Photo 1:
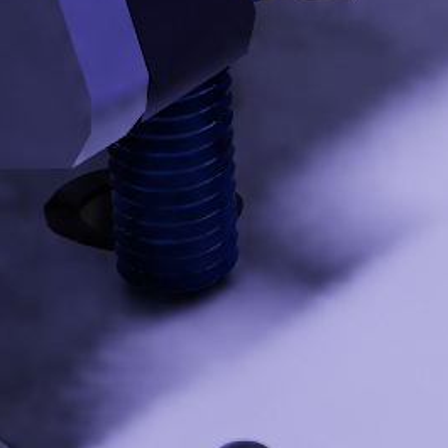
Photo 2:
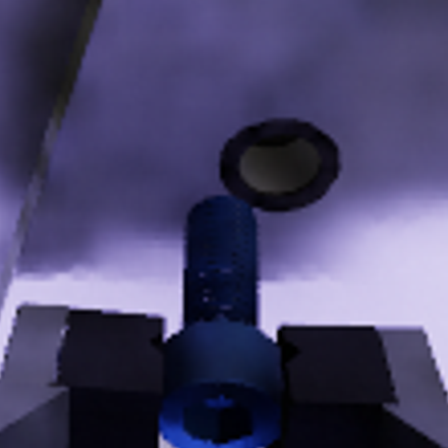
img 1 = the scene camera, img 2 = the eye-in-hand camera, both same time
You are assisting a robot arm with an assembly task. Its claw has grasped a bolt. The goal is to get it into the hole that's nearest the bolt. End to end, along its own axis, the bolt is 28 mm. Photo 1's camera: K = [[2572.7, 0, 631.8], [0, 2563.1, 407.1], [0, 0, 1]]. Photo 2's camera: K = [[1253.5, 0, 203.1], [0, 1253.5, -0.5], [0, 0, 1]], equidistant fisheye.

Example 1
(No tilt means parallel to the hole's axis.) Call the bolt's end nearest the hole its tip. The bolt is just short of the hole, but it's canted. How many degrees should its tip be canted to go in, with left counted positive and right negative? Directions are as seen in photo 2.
+4°

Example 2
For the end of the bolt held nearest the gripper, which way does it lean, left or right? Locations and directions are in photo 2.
left

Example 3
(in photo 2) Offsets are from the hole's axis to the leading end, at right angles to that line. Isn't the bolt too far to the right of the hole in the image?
No

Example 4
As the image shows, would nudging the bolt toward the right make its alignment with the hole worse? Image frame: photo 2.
No

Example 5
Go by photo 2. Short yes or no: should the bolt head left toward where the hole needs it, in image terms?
No

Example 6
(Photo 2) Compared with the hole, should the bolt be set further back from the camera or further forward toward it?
Further forward

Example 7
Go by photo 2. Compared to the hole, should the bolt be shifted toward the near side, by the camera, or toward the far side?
Toward the near side, 6.5 mm.

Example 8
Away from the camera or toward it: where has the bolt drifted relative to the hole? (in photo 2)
Away from it
